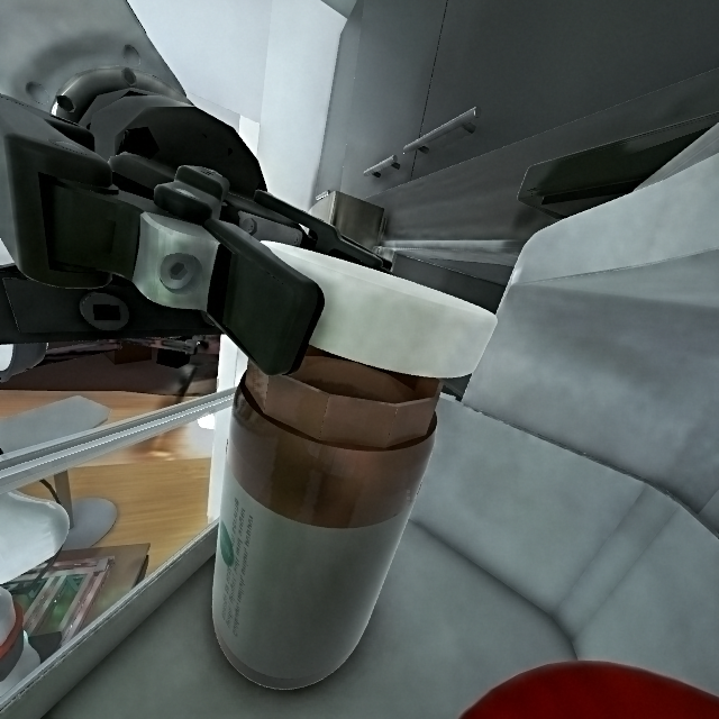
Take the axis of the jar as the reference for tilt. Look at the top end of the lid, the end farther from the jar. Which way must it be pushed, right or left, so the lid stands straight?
Left
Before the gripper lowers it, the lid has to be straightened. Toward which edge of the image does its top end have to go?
Left
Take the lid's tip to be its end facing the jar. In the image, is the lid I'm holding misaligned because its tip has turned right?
No
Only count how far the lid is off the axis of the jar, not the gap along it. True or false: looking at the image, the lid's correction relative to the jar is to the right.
False
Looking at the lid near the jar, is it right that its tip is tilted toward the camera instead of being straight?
No
